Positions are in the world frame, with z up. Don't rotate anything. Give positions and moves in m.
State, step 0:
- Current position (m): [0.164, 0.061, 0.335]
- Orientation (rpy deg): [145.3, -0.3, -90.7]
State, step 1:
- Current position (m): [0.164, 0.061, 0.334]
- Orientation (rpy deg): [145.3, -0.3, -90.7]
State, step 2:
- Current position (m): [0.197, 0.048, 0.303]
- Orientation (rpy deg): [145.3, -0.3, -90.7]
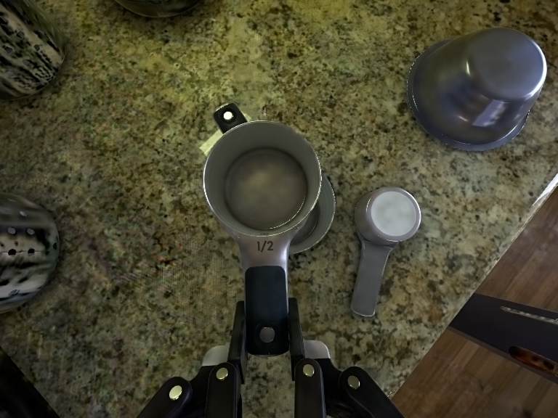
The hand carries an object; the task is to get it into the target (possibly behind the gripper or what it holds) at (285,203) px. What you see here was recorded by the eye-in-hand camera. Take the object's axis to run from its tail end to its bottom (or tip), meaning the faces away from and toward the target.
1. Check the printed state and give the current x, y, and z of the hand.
[0.197, 0.048, 0.303]
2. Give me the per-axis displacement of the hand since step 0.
[0.033, -0.013, -0.032]
